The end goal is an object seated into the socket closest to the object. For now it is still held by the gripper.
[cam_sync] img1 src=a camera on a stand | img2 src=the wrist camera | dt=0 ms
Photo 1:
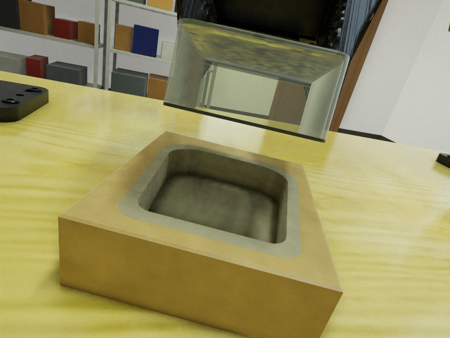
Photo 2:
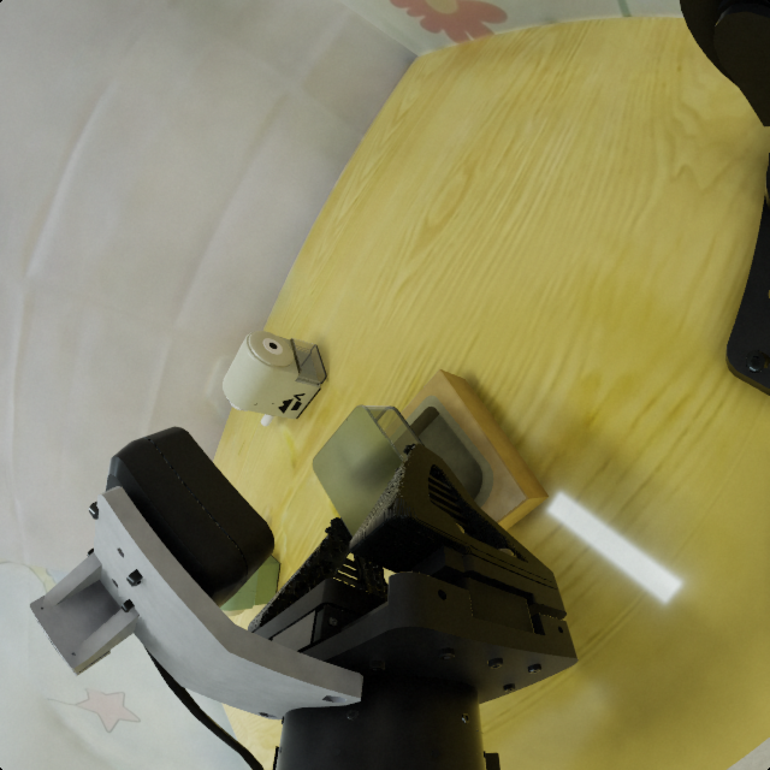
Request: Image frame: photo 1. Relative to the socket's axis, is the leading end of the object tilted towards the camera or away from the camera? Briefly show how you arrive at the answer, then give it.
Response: If it were straight, the object would be seen about 76° from end-on
It's seen about 89° from end-on
Its rear end leans 89 - 76 = 13° away from the camera, so its leading end points towards the camera
=> towards
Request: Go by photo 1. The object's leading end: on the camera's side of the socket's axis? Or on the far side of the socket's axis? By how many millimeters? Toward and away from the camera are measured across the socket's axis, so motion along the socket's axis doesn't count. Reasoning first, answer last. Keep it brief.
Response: Photo 1: leading end at (244,123), socket at (222,184)
Photo 2: leading end at (394,477), socket at (428,471)
Let g be the gap along the axis, d the offset away from photo 1's camera, and s the offset to the right in photo 1
s ≈ 2.8 mm
In photo 1 it looks 24.1 mm out along the axis: 0.89 g + 0.45 d - 0.01 s = 24.1
In photo 2 it looks 16.3 mm out along the axis: 0.64 g - 0.51 d + 0.58 s = 16.3
Solving: g = 25.5 mm, d = 3.2 mm
=> far side, 3.2 mm
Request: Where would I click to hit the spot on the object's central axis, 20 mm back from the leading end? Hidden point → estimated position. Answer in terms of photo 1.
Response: (257,68)
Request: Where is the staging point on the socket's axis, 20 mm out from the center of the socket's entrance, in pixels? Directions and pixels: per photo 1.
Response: (233,137)
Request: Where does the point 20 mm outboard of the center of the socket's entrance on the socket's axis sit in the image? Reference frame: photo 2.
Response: (403,469)
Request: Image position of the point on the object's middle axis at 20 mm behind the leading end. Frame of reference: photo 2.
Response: (369,483)
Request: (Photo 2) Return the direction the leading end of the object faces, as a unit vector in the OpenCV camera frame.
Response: [0.61, 0.06, 0.79]
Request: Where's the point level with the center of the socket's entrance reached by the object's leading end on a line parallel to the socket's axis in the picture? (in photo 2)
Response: (427,478)
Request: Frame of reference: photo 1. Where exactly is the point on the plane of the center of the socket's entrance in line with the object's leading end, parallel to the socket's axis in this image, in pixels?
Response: (230,182)
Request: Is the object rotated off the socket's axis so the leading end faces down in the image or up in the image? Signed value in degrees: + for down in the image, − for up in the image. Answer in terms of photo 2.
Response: -10
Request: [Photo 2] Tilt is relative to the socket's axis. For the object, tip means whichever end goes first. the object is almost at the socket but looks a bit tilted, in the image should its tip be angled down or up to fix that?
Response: its tip should be angled down.
